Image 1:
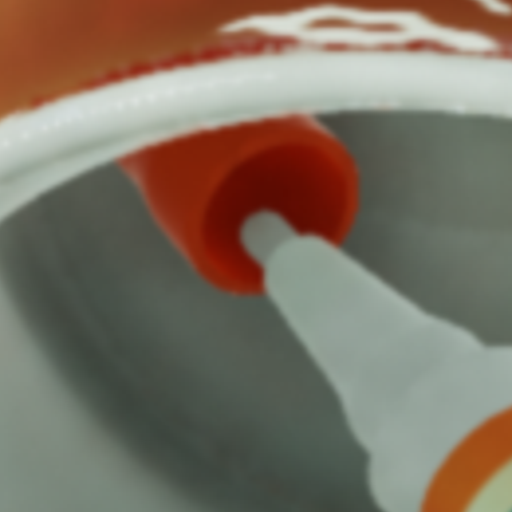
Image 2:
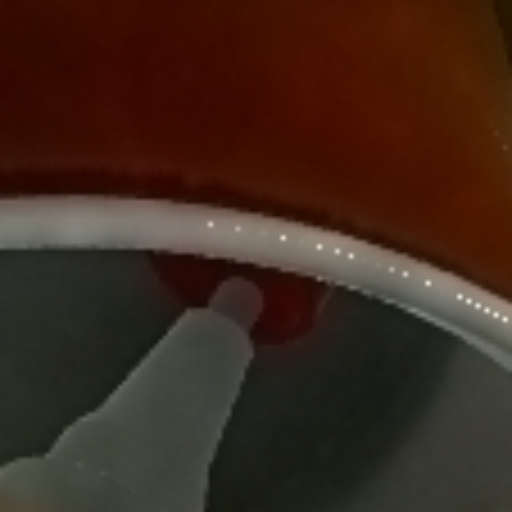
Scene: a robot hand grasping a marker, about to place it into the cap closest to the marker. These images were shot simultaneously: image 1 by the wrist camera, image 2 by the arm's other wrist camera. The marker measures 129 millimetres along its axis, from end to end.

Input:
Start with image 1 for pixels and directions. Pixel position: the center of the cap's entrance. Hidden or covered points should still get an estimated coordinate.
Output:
(276, 214)

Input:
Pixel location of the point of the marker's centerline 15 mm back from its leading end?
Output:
(381, 352)

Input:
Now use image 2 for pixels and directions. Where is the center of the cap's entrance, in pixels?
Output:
(228, 277)

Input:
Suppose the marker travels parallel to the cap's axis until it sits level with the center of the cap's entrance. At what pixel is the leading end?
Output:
(256, 274)

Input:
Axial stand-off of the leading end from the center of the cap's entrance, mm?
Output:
1.6 mm

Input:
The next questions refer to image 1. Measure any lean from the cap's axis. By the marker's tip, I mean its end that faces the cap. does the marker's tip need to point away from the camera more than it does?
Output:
no

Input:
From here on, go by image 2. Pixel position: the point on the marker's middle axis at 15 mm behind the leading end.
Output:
(158, 432)

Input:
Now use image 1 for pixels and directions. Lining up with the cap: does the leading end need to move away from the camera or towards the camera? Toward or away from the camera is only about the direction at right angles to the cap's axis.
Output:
Away

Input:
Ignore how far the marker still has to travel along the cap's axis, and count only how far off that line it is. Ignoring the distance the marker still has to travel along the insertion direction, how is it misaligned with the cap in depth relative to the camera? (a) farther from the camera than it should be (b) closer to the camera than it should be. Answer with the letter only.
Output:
b

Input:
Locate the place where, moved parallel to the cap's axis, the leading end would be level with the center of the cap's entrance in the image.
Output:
(243, 212)

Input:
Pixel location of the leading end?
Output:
(256, 225)

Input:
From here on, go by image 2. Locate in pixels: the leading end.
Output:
(246, 288)

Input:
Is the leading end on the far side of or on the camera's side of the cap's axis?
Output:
Camera's side

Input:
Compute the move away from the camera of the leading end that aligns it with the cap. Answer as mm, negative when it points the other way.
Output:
2.6
